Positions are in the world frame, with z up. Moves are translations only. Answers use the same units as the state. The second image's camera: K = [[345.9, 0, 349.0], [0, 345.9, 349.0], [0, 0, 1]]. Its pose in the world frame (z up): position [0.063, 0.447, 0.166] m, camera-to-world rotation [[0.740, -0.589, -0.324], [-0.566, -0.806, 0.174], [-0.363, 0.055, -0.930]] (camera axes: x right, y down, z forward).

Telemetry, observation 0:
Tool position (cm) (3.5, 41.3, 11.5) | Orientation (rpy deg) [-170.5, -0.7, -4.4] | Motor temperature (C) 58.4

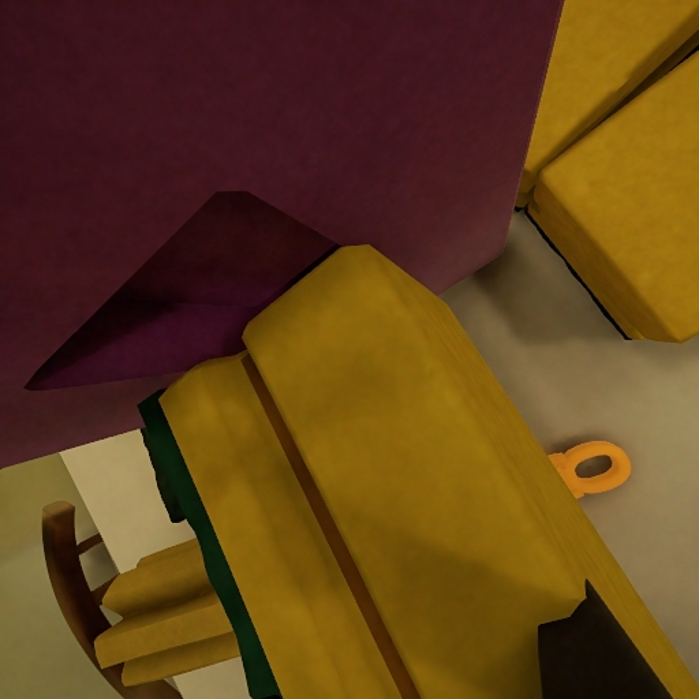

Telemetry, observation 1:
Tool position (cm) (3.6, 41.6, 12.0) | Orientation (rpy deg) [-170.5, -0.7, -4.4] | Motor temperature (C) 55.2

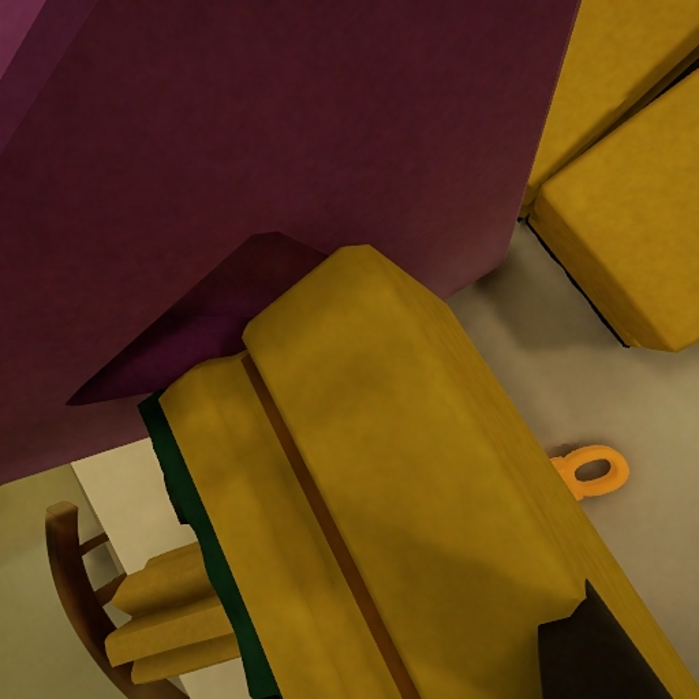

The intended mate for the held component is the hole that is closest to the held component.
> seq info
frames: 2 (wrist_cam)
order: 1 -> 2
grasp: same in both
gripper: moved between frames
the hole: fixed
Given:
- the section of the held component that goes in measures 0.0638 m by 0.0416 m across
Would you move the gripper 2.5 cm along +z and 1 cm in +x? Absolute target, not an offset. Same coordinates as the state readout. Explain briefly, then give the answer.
Now at (3.6, 41.6, 12.0)
Move by (1.0, 0.0, 2.5)
x: 3.6 + 1.0 = 4.6
y: 41.6 + 0.0 = 41.6
z: 12.0 + 2.5 = 14.5
Final answer: (4.6, 41.6, 14.5)

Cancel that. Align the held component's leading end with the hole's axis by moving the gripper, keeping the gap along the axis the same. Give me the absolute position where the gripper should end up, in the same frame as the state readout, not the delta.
(2.8, 41.7, 12.3)

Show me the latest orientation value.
[-170.5, -0.7, -4.4]
